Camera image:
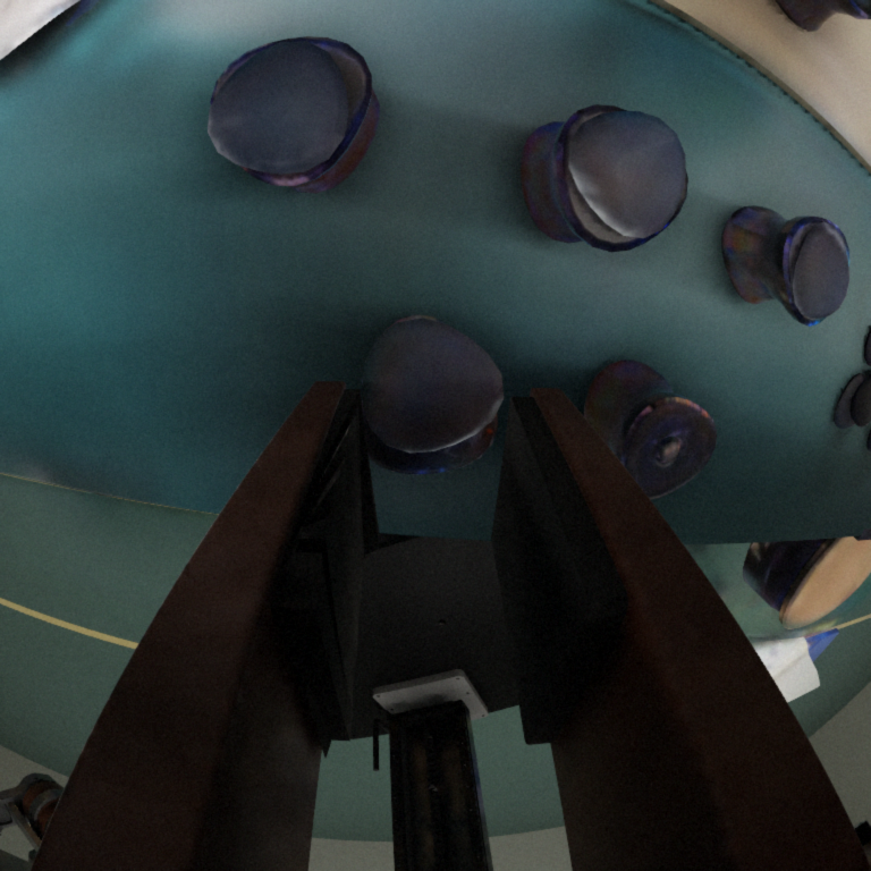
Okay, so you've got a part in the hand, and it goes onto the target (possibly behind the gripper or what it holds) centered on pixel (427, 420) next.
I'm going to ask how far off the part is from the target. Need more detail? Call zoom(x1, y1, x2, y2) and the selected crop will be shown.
zoom(160, 150, 610, 600)
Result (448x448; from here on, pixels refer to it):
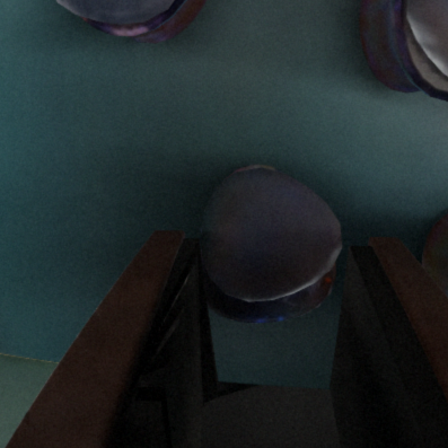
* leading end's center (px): (267, 237)
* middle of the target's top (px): (265, 269)
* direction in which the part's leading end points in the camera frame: [-0.03, -0.46, 0.89]
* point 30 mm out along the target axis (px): (284, 397)
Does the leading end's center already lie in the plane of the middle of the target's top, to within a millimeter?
no
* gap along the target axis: 5.6 mm
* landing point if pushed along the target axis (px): (265, 223)
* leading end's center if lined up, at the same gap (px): (268, 285)
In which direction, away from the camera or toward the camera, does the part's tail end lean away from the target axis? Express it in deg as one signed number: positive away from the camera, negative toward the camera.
-2
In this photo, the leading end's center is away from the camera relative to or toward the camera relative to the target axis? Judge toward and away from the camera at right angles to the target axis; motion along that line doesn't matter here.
toward
